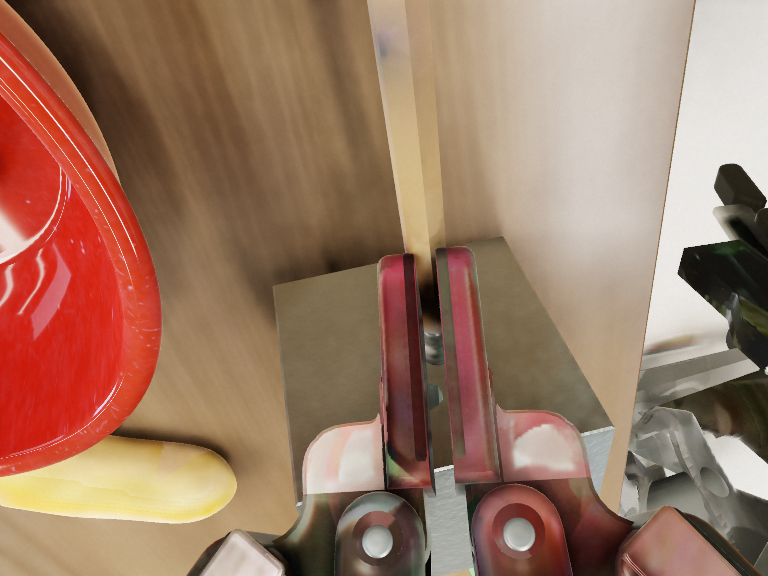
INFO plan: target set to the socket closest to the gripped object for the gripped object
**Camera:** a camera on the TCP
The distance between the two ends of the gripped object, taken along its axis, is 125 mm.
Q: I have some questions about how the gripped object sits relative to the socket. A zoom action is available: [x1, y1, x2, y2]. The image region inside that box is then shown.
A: [310, 210, 560, 460]
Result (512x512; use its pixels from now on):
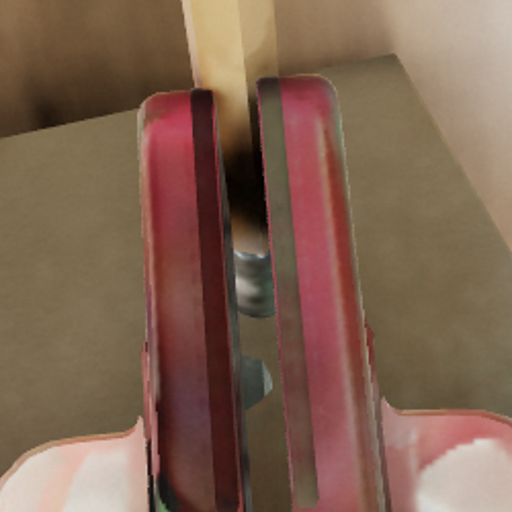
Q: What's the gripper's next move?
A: Swing the gripped object's back end 10° away from the viewer, pivoting on its leading end. Shift the gripped object 3.3 mm to the left and 2.2 mm toward the viewer. Then guide it straight in.
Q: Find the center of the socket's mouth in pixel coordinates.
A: (236,381)
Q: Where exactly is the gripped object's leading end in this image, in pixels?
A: (259,294)
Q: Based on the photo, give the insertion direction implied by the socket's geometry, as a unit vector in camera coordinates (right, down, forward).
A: [0.11, 0.73, 0.67]
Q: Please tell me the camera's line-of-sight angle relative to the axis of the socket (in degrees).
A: 38°
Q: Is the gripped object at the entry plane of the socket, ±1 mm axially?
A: no
